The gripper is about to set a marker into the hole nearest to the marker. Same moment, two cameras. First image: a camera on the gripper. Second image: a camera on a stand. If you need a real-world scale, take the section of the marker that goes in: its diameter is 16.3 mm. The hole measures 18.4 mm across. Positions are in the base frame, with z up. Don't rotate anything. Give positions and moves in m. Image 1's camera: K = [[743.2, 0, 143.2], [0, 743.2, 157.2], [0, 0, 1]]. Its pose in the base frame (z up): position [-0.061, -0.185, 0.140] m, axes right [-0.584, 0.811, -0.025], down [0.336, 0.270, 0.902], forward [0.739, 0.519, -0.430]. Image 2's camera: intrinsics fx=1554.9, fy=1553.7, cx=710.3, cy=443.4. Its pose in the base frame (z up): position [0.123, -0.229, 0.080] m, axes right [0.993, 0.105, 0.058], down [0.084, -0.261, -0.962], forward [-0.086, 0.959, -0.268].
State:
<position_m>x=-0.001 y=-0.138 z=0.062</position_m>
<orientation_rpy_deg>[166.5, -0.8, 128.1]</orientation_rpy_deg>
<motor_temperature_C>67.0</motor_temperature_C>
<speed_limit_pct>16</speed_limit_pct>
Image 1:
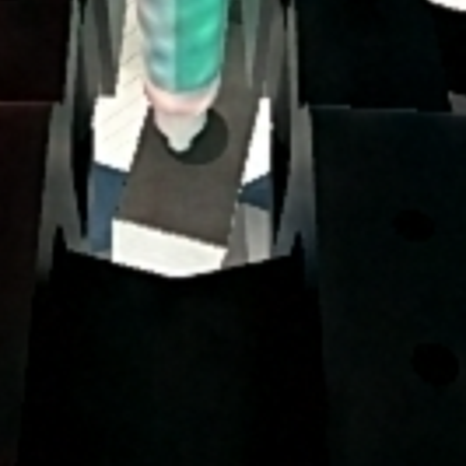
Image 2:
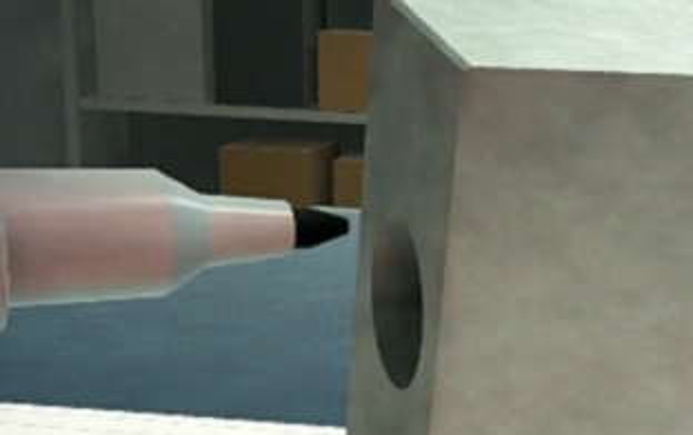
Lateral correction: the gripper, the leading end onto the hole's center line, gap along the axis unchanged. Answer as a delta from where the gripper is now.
x=-0.002 y=0.004 z=-0.009
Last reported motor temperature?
67.0 C
